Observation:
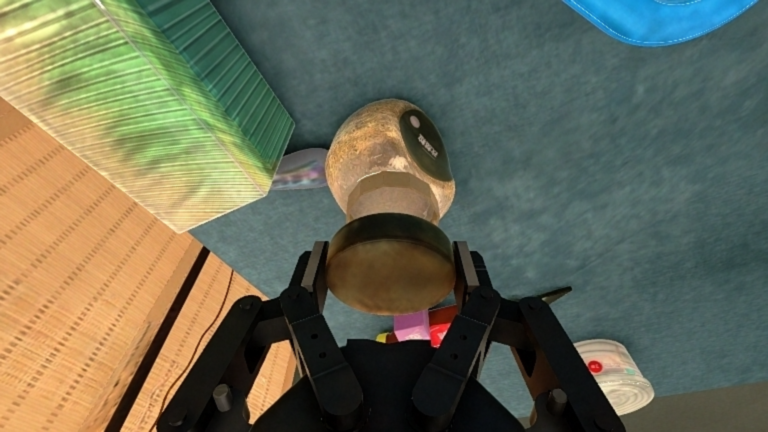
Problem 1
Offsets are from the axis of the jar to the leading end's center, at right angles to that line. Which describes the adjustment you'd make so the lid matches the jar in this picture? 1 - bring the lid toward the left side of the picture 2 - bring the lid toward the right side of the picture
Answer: 2

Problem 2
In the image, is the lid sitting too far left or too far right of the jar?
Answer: Left

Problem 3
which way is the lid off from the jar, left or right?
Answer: left

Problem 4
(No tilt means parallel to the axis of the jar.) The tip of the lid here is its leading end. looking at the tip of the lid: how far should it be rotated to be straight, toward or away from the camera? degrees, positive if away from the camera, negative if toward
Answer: +4°

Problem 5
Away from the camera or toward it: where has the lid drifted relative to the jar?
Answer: Toward it

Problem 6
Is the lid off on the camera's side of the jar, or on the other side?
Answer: the camera's side
